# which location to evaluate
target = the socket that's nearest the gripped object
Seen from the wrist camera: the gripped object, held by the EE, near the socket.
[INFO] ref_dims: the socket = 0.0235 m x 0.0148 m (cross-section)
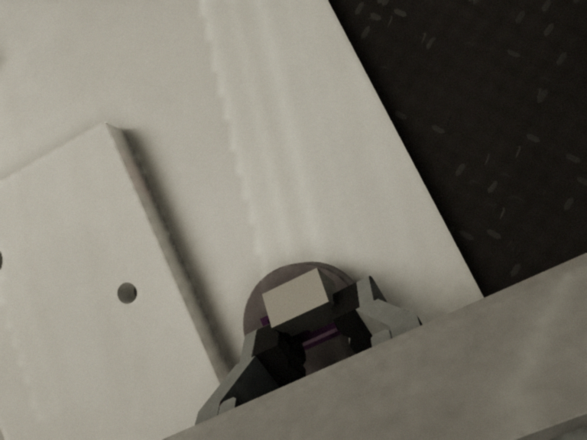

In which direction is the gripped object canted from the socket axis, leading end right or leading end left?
right
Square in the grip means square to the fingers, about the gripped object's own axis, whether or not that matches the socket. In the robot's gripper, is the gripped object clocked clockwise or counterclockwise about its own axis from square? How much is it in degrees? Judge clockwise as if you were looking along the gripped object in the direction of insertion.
0°
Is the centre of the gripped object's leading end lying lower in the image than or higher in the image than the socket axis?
higher
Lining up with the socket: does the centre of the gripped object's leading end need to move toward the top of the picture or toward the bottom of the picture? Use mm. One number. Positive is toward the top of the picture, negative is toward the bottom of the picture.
-5.2
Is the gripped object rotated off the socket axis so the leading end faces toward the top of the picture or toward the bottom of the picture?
down
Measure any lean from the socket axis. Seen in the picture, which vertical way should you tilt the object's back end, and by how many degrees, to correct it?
Down, 19°
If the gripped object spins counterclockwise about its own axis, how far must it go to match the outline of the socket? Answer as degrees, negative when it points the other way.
+1
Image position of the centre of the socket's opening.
(302, 325)
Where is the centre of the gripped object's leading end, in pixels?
(323, 314)
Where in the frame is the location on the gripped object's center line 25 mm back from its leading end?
(295, 298)
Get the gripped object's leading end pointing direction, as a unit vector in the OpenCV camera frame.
[0.41, 0.37, 0.83]
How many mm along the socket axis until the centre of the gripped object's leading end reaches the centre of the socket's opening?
Unclear when looking along the axis: roughly 0 to 18 mm. A look from the side would settle it.
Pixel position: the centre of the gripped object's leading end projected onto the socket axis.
(298, 328)
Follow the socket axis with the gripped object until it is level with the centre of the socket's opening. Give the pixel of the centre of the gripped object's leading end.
(325, 312)
